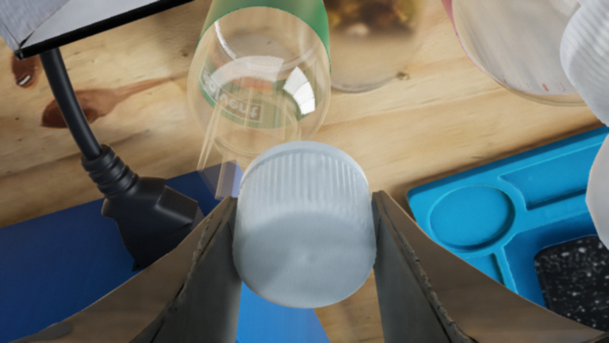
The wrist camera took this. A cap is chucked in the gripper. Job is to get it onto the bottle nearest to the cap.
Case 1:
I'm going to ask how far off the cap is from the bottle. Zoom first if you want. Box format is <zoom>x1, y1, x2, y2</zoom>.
<zoom>160, 3, 500, 343</zoom>
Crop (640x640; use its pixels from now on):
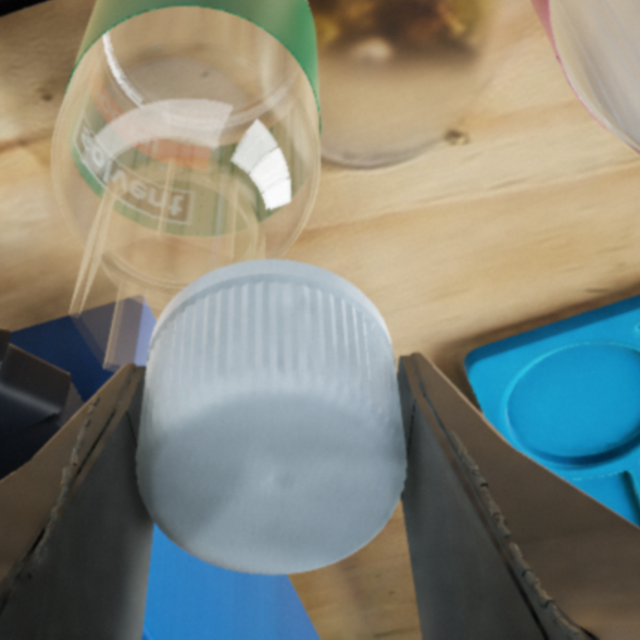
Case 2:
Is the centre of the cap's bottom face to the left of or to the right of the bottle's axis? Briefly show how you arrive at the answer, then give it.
Leading end at [270, 361], bottle at [165, 315]
Gap along the axis ≈ 10.0 mm
Pushed straight on, it lands at [270, 315]
Its miss has a component of 105.6 px to the right
Scale that way ≈ 7.3 px/mm
Offset = 105.6 / 7.3 = 14.5 mm
Answer: right
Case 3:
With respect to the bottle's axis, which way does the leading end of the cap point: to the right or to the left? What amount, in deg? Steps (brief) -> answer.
Leading end at [270, 361]
20 mm back along its center line: [271, 466]
If it were straight, that would be at [269, 470]
The difference has a component of 0.9 px to the right
At about 8.58 px/mm, that's 0.9 / 8.58 = 0.1 mm
Its tail end leans asin(0.1 / 20) = 0° that way
Answer: 0 degrees
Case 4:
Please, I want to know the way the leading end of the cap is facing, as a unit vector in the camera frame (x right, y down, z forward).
[0.00, -0.58, 0.82]
